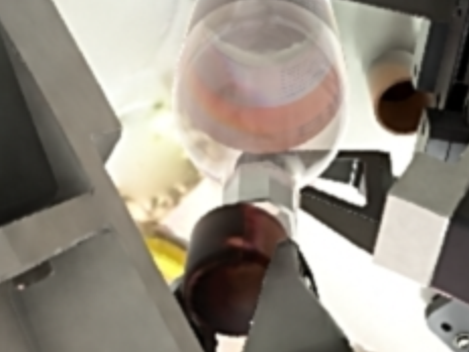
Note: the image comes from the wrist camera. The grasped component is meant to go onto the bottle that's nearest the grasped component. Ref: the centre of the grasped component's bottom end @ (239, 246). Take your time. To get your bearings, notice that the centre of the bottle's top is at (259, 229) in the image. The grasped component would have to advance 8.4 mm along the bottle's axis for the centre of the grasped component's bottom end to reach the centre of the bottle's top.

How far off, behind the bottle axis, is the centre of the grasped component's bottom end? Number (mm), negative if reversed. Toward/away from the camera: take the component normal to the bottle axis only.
-0.2
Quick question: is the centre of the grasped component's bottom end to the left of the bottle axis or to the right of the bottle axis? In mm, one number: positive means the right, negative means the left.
-5.3
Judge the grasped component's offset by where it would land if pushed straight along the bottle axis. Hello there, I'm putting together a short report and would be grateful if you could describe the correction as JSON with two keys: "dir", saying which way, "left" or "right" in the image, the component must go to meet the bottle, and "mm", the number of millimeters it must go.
{"dir": "right", "mm": 5.3}
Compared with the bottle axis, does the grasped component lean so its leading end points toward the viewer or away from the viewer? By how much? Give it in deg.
Away, 2.2 degrees
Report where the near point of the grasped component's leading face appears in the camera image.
(240, 202)
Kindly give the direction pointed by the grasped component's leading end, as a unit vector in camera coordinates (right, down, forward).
[0.05, -0.59, 0.81]
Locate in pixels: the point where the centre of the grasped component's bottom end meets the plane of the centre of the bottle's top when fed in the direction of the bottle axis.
(240, 228)
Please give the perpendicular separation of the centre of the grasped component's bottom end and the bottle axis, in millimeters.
5.3 mm
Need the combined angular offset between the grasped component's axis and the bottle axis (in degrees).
2.5 degrees
